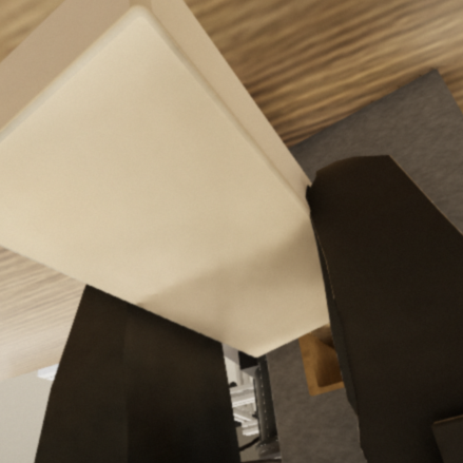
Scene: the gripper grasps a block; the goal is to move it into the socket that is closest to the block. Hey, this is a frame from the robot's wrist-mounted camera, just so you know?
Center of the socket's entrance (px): (365, 341)
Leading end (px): (305, 302)
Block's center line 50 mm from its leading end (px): (116, 148)
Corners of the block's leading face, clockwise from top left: (242, 304), (353, 242), (381, 299), (257, 360)
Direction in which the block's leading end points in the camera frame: [0.48, 0.37, 0.80]
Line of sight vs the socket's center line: 22 degrees
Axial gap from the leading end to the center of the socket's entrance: 29 mm
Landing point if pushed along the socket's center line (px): (351, 338)
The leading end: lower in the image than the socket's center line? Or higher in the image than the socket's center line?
Higher
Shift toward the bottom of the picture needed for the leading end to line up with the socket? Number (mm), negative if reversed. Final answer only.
+1
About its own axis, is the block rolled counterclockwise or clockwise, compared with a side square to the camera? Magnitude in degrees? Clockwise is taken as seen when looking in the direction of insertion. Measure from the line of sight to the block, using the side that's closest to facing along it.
Clockwise, 27 degrees
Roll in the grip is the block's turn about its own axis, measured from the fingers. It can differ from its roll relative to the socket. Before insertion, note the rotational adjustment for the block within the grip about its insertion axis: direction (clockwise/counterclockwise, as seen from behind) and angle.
Clockwise, 7°
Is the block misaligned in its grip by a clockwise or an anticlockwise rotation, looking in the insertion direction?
Anticlockwise
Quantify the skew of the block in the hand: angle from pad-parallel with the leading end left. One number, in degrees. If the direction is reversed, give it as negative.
0
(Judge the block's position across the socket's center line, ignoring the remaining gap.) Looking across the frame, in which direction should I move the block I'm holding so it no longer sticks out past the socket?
To the right.
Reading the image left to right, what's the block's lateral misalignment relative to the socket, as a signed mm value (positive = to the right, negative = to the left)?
-4 mm
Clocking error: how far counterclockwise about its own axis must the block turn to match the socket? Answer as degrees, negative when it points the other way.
-8
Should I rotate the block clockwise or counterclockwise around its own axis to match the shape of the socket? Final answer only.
Clockwise
